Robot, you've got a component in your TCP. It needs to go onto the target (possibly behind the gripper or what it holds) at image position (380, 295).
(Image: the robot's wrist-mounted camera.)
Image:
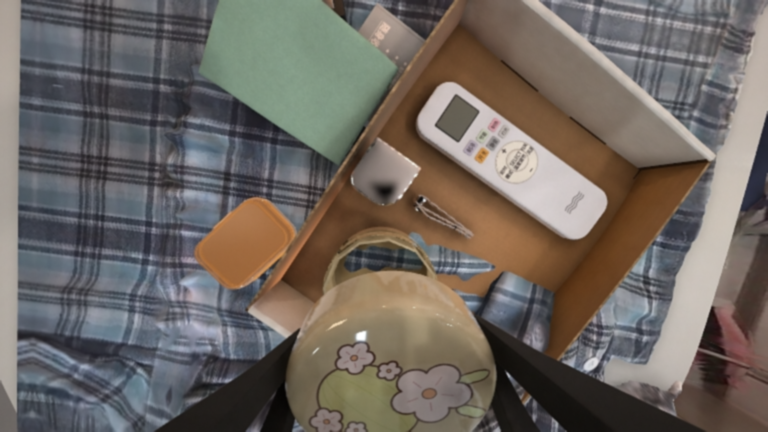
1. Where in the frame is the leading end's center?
(389, 350)
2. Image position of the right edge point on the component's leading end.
(478, 345)
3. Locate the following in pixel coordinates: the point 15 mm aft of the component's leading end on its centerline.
(391, 386)
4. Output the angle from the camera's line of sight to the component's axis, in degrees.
47
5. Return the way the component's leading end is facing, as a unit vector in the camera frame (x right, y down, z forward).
[-0.03, -0.29, 0.96]
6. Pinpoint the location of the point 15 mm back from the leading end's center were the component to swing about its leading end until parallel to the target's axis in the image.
(391, 378)
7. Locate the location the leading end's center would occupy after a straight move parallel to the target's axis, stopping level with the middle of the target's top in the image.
(386, 304)
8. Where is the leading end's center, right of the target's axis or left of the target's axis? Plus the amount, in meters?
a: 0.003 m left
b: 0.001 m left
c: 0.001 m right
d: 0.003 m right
d
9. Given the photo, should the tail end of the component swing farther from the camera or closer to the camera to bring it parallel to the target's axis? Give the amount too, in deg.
12° closer
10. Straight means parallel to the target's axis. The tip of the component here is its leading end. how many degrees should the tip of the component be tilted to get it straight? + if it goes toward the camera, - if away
-12°
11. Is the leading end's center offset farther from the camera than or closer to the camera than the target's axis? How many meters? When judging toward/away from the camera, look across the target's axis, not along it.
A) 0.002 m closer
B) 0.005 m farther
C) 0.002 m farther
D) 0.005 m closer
B
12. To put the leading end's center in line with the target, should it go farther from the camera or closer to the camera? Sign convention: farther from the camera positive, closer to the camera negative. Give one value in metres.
-0.005
